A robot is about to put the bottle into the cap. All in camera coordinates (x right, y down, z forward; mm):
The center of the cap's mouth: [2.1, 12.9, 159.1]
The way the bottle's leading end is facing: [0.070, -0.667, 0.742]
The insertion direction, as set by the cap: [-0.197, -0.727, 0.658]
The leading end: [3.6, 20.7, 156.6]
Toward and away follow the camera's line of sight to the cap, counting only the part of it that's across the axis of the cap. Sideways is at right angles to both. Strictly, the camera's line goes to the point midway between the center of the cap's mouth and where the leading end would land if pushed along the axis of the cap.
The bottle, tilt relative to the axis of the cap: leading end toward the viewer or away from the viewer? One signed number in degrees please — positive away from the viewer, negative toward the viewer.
9

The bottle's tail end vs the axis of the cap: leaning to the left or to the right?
left

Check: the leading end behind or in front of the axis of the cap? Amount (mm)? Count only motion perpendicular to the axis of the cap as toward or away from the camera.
3 mm behind
